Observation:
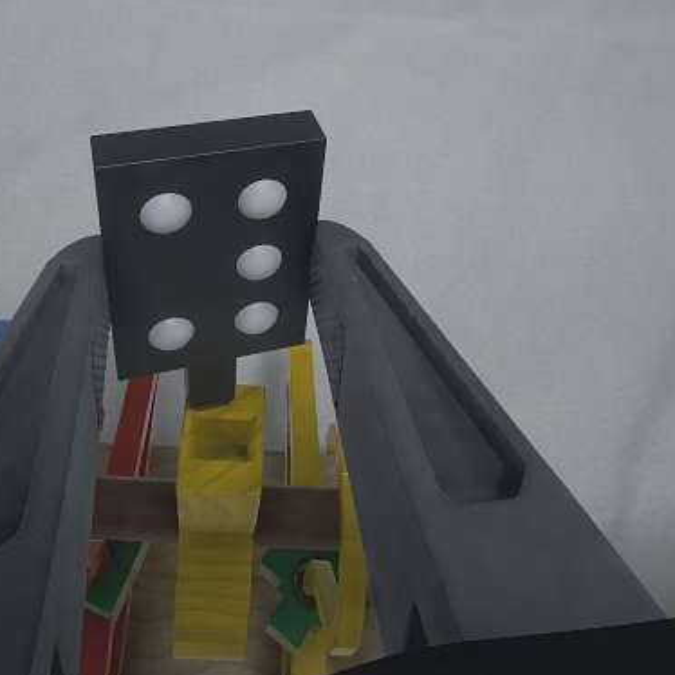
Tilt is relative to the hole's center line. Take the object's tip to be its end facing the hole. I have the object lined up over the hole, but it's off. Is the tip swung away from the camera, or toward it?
Toward the camera.

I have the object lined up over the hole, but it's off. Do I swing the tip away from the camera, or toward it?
Away from the camera.

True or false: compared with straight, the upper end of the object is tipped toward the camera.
False

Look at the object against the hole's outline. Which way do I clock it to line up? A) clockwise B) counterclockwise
A

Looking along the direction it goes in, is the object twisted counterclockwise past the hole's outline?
Yes.

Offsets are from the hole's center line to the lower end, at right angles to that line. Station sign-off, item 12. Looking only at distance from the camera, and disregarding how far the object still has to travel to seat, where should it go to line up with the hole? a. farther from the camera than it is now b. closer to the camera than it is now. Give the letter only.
b

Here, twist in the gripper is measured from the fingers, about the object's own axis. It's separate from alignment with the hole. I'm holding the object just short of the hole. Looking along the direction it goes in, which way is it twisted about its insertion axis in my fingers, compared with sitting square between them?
Counterclockwise

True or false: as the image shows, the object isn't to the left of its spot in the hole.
False
